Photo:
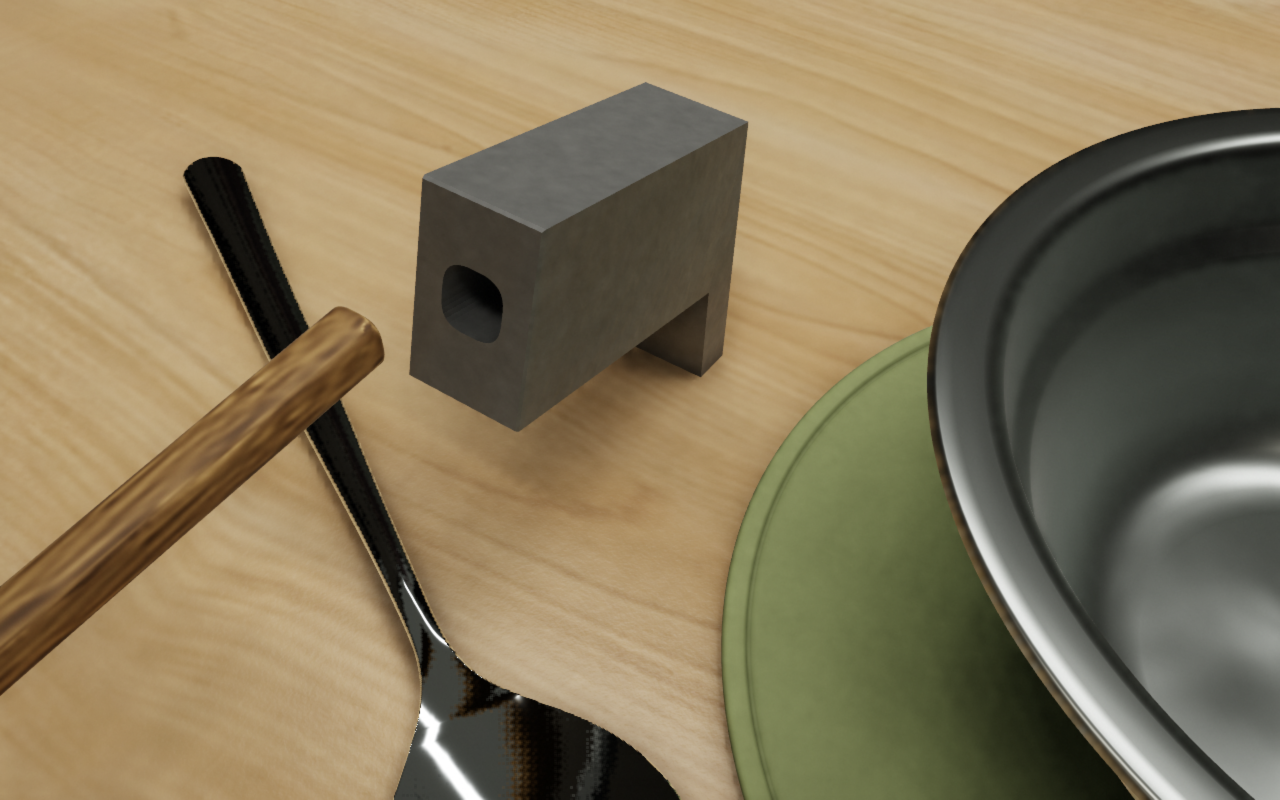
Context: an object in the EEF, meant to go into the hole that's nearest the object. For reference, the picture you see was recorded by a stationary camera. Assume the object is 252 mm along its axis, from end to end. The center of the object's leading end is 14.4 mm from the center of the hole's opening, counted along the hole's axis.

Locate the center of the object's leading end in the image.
(362, 331)

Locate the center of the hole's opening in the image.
(471, 304)

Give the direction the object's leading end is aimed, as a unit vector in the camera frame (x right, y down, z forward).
[0.55, -0.62, 0.56]

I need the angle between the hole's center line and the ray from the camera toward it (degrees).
45.9°

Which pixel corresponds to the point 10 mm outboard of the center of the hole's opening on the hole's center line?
(418, 334)

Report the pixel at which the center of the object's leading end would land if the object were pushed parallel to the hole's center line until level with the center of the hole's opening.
(442, 288)

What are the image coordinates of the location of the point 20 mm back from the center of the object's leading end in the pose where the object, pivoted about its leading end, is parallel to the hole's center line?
(227, 404)

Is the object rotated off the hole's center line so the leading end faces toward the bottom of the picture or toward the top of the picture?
Up

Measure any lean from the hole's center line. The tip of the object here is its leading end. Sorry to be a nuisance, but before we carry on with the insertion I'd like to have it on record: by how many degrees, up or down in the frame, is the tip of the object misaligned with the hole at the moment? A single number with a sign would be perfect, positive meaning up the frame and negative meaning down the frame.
+10.9°

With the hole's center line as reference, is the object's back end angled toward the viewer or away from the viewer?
Away

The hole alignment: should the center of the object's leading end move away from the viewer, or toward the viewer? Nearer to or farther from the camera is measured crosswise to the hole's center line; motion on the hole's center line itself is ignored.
Toward

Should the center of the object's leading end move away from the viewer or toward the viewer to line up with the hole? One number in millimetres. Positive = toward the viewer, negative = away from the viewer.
3.1
